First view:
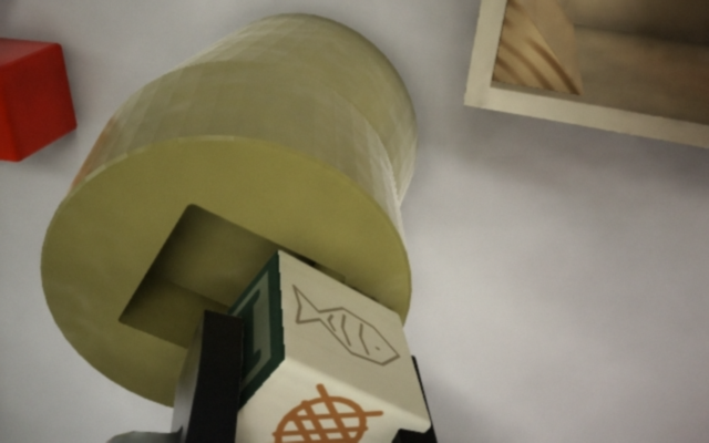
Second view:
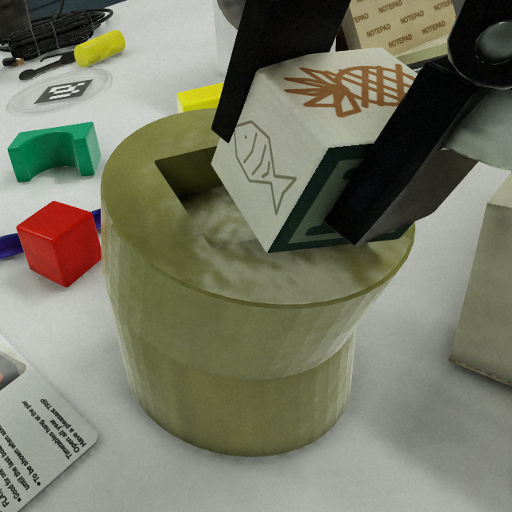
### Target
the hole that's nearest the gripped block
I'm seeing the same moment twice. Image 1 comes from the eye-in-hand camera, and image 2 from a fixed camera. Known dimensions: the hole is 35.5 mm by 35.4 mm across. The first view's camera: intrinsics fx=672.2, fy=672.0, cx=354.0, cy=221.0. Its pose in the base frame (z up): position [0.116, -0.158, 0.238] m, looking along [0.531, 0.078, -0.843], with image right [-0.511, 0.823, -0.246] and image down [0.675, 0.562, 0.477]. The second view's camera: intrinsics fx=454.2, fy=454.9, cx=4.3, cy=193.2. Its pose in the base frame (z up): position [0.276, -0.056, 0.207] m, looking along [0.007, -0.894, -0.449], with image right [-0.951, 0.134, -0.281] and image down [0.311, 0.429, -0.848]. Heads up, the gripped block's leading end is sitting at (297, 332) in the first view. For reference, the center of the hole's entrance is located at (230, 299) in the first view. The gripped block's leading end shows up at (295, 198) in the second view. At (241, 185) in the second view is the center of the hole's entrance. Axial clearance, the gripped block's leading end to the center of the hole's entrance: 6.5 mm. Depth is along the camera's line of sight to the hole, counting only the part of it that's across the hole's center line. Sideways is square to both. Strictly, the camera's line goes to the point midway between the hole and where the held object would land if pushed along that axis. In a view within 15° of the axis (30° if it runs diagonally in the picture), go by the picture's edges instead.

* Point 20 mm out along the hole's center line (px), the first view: (218, 371)
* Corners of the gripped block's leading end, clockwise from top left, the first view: (277, 246), (400, 313), (314, 405), (193, 351)
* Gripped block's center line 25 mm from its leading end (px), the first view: (304, 426)
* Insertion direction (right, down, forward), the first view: [-0.04, -0.57, 0.82]
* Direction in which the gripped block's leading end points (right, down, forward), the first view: [-0.12, -0.51, 0.85]
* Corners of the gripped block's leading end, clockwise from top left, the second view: (209, 164), (320, 152), (400, 240), (265, 255)
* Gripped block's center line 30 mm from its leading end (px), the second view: (356, 92)
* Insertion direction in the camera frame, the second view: [0.16, 0.71, 0.69]
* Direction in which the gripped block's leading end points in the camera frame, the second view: [0.06, 0.70, 0.71]
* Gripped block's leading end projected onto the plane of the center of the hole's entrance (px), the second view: (288, 216)
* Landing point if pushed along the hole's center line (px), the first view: (298, 310)
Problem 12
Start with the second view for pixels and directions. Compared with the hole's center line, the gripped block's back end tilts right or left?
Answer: Right
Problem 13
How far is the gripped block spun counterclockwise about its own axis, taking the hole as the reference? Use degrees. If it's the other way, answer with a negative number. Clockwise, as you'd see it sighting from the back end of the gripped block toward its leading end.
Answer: -4.7
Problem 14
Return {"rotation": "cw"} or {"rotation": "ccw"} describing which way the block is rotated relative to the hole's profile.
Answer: {"rotation": "cw"}
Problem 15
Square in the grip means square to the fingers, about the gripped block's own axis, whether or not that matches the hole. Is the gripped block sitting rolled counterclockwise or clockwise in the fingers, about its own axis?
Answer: Clockwise
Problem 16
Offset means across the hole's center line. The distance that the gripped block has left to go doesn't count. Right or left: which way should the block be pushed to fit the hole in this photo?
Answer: It should be pushed to the left.
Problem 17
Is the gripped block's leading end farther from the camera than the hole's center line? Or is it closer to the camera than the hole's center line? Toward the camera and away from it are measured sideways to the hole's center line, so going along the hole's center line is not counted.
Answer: Closer
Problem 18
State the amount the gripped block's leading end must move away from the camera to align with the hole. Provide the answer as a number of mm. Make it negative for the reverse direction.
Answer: 7.0
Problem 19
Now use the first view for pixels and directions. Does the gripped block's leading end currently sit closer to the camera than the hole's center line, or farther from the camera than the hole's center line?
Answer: Farther
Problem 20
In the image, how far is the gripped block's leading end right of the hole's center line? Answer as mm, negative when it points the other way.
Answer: 14.3
